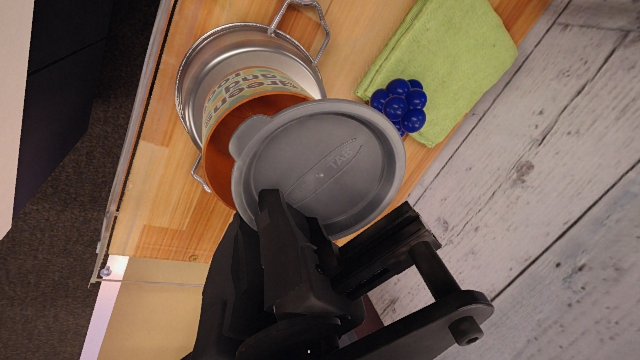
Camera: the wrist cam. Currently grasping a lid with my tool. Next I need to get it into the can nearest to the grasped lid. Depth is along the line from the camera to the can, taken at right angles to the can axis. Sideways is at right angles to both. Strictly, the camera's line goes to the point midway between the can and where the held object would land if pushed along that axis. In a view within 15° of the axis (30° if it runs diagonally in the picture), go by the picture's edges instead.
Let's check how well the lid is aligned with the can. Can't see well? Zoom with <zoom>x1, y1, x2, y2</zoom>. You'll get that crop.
<zoom>110, 0, 410, 300</zoom>
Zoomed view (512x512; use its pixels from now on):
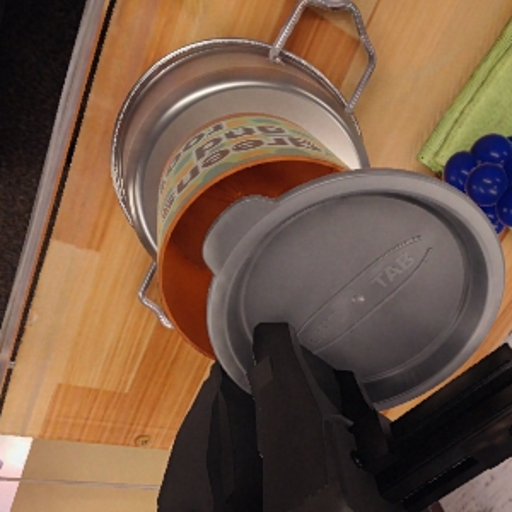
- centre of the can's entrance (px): (288, 277)
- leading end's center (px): (358, 299)
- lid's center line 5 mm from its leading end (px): (362, 312)
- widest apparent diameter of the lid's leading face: 238 px
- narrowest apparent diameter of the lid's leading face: 188 px
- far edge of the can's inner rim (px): (331, 352)
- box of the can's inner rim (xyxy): [162, 159, 394, 368]
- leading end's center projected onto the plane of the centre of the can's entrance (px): (331, 257)
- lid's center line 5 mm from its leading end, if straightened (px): (365, 311)

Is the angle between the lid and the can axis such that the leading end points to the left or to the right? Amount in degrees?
right, 7°

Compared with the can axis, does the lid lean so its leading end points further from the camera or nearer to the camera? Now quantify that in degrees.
0°

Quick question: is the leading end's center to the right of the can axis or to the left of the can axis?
right

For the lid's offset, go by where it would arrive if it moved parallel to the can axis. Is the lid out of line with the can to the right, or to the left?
right
